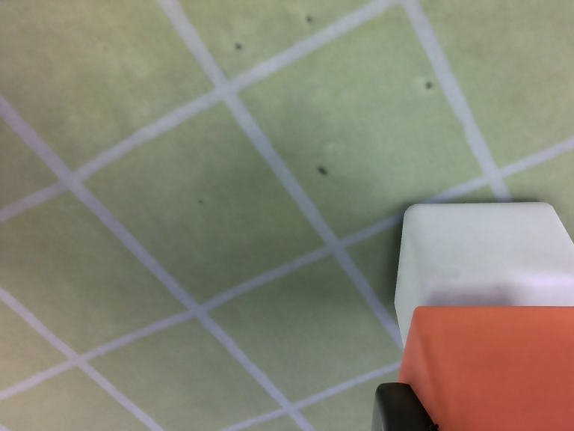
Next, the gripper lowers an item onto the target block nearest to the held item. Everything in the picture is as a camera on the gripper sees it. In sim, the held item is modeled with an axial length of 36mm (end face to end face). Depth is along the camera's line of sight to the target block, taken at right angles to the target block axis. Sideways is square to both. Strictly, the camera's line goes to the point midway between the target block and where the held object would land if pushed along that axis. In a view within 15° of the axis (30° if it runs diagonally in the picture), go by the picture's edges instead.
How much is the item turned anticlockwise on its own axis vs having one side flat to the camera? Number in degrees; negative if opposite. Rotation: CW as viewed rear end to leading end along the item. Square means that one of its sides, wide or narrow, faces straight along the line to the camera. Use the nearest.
-23
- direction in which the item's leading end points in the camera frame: [-0.03, -0.66, 0.75]
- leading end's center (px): (492, 366)
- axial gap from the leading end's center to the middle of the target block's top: 13 mm
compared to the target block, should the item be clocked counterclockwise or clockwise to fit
counterclockwise
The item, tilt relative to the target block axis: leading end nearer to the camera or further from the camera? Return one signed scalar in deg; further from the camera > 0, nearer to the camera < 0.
-4
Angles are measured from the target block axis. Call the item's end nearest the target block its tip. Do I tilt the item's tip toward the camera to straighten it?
No.
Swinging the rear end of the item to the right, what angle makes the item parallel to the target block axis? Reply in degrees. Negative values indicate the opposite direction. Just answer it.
1
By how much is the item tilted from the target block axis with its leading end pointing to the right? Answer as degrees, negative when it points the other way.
1
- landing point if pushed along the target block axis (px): (475, 316)
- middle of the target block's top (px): (498, 338)
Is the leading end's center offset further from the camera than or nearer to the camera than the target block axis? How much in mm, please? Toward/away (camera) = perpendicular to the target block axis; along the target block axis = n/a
nearer, 8 mm
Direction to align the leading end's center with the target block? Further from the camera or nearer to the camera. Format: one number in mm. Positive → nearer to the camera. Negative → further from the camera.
-8
